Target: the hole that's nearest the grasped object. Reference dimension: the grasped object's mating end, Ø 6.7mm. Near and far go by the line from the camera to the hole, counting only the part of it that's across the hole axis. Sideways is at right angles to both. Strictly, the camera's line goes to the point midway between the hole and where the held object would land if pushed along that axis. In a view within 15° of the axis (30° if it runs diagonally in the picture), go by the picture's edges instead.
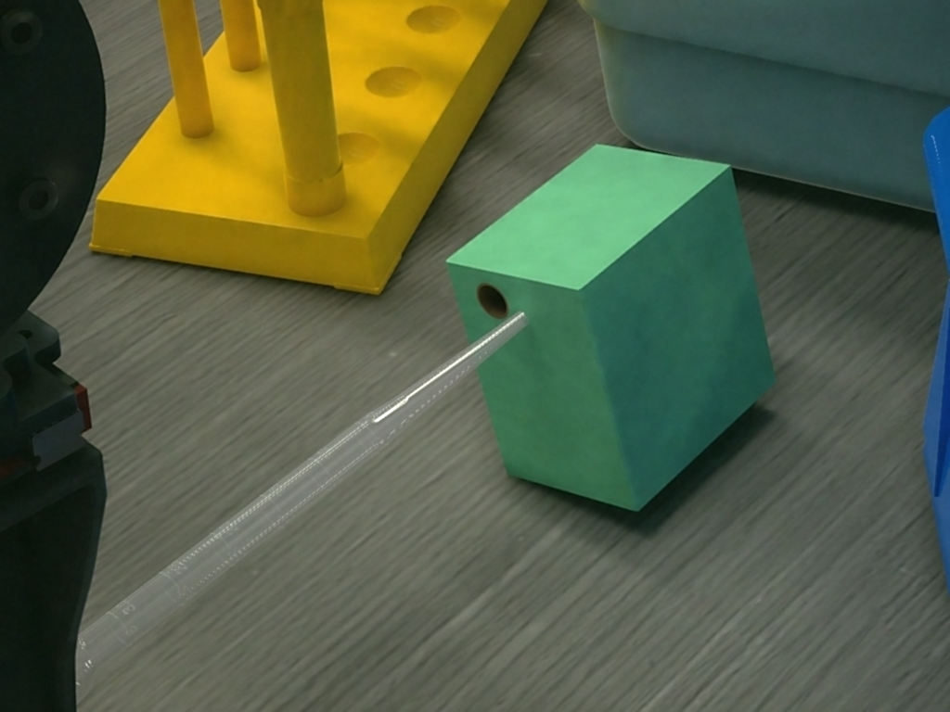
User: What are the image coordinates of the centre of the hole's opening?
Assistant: (492, 301)
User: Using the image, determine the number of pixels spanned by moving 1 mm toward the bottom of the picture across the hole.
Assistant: 4.9
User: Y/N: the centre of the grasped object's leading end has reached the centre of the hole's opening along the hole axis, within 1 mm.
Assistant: yes
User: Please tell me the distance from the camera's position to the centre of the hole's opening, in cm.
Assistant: 46.6 cm
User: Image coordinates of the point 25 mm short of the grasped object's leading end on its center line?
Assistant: (435, 384)
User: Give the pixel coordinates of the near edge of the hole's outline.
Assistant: (500, 294)
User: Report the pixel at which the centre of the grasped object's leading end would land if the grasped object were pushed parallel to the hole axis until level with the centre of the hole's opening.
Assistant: (526, 315)
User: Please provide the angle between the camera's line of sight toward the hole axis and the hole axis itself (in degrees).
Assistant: 54
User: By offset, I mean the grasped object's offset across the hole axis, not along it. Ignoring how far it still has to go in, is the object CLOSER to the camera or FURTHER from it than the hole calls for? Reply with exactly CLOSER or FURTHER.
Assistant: CLOSER
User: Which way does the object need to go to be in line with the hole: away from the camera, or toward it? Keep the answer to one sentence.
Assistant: It needs to go away from the camera.
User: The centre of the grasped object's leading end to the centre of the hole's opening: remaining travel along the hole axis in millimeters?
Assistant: 0.9 mm
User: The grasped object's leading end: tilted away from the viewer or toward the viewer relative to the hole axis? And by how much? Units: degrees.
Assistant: 7 degrees toward
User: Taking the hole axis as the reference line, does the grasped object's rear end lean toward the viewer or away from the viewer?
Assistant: away
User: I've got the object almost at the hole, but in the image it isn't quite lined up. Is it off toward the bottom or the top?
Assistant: bottom
